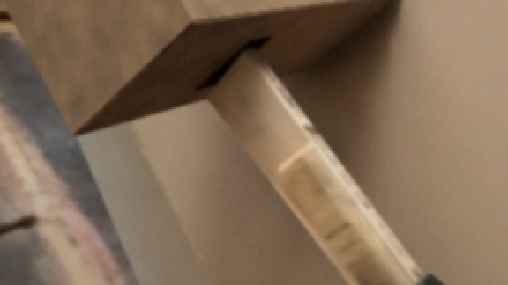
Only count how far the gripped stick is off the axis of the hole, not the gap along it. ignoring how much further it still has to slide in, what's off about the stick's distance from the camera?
it's too close
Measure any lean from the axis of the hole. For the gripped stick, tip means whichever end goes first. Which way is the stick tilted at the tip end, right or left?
Left
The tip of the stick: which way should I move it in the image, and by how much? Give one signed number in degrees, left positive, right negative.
-6.7°
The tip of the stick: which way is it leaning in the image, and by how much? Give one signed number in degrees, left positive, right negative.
6.7°
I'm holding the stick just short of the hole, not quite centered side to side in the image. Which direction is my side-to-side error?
Leftward.
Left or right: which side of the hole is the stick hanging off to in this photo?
left
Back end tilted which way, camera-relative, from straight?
Away from the camera.
